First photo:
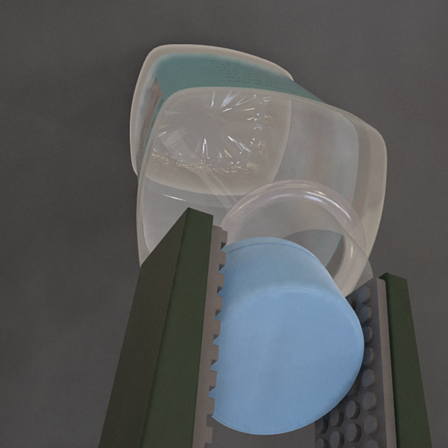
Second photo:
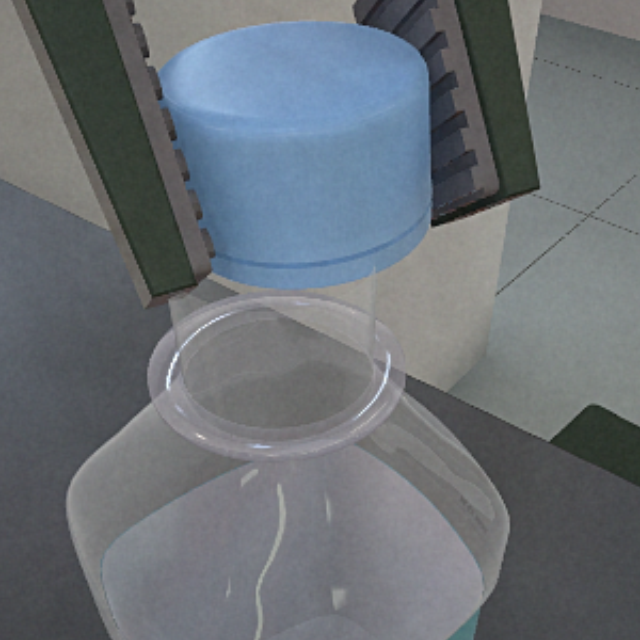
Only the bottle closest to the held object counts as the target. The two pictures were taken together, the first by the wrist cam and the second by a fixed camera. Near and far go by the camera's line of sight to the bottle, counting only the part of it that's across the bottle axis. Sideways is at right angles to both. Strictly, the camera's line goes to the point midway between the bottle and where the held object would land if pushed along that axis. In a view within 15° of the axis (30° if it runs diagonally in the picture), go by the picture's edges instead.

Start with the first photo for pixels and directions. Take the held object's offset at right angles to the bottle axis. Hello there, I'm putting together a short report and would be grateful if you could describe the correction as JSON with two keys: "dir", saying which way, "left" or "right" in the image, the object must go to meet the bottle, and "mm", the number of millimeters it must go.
{"dir": "right", "mm": 11}
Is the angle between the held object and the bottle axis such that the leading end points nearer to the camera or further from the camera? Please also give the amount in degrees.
4.3° nearer
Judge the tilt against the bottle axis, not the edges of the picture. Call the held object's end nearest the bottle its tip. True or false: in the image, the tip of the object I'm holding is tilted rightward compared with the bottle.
False
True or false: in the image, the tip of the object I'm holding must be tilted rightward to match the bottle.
True
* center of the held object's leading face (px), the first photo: [255, 309]
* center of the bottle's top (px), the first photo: [290, 255]
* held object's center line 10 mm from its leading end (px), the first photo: [268, 337]
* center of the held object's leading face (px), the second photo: [308, 219]
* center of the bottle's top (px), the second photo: [278, 362]
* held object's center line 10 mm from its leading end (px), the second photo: [298, 143]
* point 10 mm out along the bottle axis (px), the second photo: [274, 298]
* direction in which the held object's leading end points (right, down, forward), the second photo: [0.03, 0.69, 0.72]
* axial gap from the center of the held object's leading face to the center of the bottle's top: 15 mm
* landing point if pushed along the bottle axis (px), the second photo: [311, 314]
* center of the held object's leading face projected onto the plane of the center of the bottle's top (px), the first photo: [242, 278]
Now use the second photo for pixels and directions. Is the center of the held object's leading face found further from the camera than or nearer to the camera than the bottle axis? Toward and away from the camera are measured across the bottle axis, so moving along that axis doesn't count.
further
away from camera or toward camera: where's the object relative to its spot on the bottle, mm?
away from camera, 10 mm
